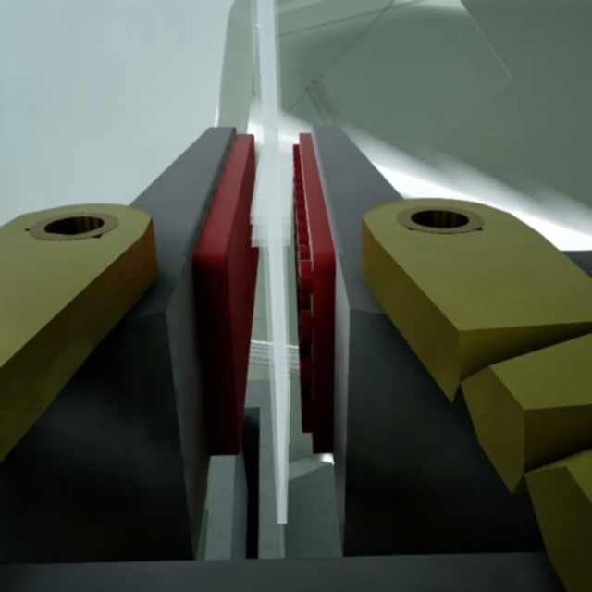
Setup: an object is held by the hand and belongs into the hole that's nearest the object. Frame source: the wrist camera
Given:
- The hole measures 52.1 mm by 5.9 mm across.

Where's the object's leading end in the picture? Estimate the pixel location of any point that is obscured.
(285,440)

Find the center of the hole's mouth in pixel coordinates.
(246,490)

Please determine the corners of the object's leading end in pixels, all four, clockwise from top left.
(284,377), (290,377), (286,527), (277,527)

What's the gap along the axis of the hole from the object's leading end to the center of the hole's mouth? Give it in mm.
20.1 mm

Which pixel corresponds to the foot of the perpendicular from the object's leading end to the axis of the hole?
(239,433)

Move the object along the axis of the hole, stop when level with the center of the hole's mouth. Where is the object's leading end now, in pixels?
(288,498)

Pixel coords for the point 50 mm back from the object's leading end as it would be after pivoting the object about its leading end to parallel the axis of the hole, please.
(273,238)

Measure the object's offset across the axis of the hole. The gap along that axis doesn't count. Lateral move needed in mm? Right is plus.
-9.6 mm

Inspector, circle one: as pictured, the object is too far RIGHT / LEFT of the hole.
Right

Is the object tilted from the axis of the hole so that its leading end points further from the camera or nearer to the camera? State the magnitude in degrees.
Nearer, 11.1°

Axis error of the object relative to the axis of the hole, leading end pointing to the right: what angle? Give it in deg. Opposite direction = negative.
-1.4

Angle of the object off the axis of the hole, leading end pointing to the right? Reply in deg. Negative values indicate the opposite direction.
-1.4

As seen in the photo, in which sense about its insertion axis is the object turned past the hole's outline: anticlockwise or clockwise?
clockwise

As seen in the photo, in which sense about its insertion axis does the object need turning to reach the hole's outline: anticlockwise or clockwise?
anticlockwise

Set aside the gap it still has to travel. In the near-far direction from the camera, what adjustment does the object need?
Move it farther from the camera.

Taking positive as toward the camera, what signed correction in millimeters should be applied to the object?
-3.3 mm

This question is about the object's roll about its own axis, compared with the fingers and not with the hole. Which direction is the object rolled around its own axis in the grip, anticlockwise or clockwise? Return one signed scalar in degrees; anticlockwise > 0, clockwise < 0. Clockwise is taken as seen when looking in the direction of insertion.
-1.5

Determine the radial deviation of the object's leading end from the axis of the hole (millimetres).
10.1 mm
